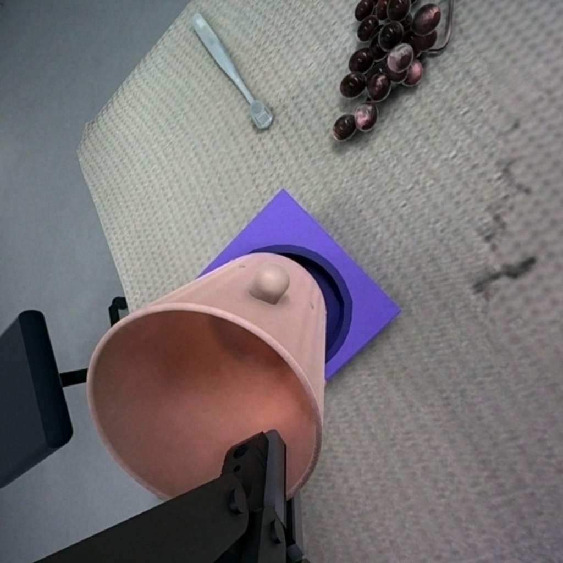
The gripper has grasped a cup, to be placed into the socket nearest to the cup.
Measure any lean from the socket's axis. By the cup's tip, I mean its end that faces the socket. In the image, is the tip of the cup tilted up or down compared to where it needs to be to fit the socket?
up
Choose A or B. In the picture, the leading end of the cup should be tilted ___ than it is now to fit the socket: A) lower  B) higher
A
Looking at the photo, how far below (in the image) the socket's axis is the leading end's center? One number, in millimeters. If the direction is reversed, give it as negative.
-3.8
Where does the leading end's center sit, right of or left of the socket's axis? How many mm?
Left, 11.2 mm
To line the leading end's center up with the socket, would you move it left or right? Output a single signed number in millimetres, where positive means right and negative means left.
11.2
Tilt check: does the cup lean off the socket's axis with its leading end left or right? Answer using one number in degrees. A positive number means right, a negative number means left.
11
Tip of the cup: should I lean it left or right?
Left.
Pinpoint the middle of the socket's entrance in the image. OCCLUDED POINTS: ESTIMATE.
(283, 313)
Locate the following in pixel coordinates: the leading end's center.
(266, 310)
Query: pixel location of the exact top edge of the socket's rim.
(283, 251)
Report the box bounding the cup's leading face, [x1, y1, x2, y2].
[210, 252, 325, 363]
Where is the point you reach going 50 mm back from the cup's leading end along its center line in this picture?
(241, 349)
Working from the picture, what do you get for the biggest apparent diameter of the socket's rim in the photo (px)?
122 px
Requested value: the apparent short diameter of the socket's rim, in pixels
117 px
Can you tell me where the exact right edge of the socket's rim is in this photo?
(344, 313)
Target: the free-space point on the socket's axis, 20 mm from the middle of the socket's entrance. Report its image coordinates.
(284, 322)
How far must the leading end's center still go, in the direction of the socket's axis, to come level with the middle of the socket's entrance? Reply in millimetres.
Can't tell exactly from nearly end-on: about 0 to 17 mm. A look from the side would help.
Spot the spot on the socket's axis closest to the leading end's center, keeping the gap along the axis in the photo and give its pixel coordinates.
(283, 316)
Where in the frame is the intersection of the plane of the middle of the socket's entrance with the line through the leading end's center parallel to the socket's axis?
(266, 307)
